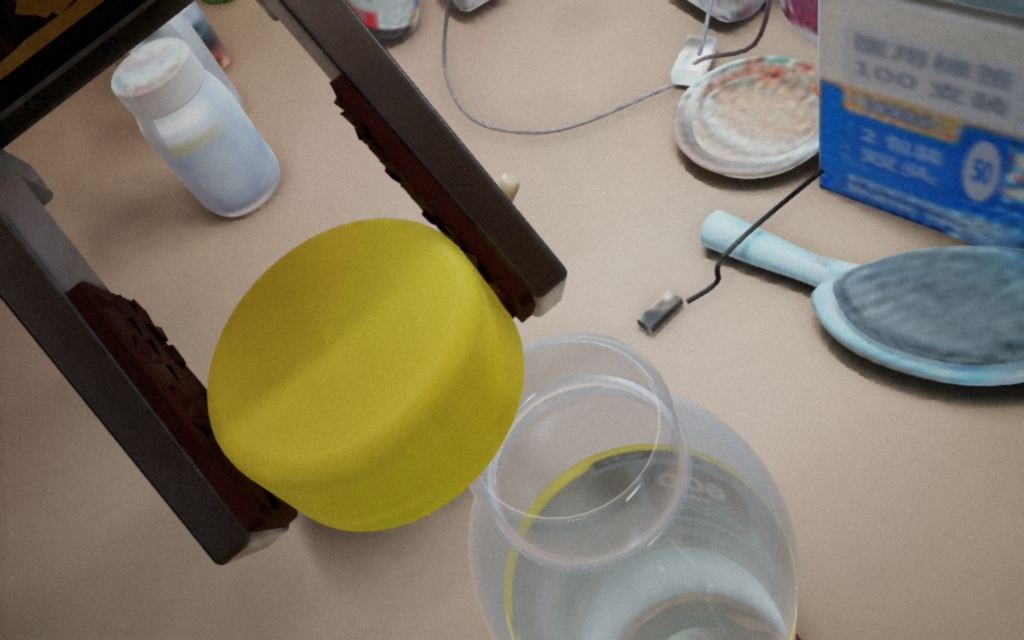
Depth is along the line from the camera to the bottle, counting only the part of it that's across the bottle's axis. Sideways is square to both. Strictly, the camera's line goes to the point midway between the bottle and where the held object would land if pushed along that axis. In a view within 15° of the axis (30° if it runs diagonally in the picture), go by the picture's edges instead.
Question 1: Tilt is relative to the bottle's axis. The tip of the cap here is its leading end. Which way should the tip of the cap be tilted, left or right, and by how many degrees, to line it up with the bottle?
Left, 5 degrees

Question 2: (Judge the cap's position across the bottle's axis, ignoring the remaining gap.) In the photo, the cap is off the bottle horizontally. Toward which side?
The left side

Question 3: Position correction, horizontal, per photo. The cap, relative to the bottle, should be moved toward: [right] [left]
Right

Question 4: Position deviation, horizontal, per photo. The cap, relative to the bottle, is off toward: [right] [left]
Left
